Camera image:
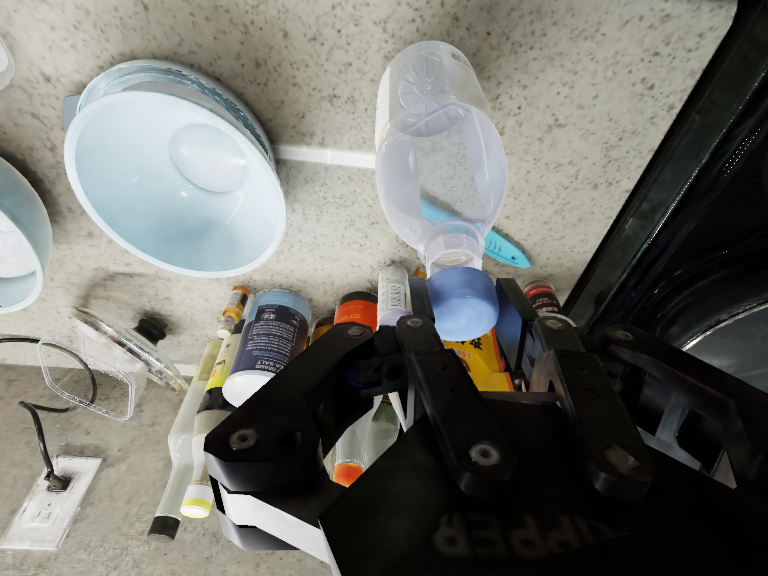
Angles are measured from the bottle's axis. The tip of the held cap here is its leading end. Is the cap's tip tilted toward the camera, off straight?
Yes.
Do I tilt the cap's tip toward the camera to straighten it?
No.
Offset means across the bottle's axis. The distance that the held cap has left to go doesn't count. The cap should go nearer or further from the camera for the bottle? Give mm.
Further, 2.0 mm.
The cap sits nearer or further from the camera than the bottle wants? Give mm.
Nearer, 2.0 mm.
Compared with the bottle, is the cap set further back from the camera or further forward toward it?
Further forward
